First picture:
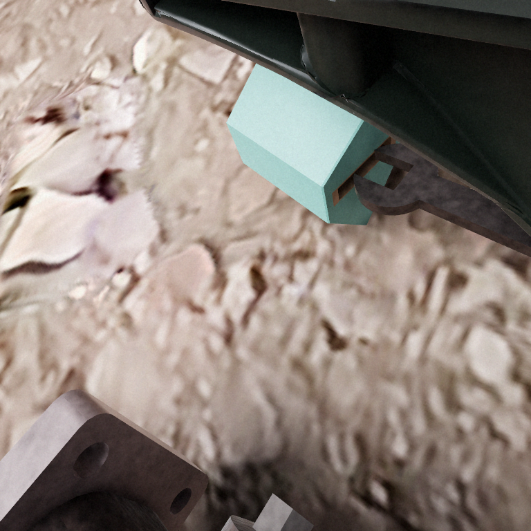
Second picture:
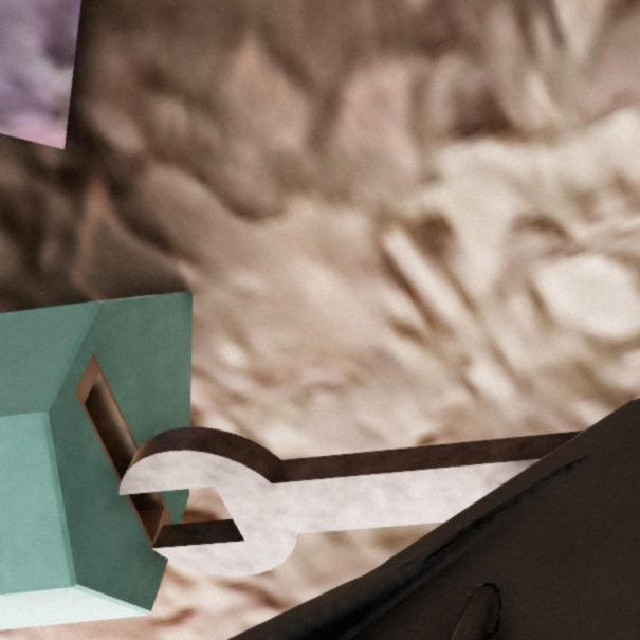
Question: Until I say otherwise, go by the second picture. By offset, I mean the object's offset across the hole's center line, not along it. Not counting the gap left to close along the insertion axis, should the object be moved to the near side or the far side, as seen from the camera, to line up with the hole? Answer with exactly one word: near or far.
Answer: far
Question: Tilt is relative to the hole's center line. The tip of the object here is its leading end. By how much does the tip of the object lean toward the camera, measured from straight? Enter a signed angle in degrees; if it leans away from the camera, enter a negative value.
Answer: -8°
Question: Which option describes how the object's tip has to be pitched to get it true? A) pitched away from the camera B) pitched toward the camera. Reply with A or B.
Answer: B
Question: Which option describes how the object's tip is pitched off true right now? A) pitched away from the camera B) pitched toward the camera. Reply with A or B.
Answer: A
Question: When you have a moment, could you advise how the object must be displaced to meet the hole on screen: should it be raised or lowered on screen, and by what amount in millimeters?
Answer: Raised, 6.8 mm
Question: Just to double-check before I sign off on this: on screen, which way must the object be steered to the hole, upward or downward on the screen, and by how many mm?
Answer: Upward, 6.8 mm
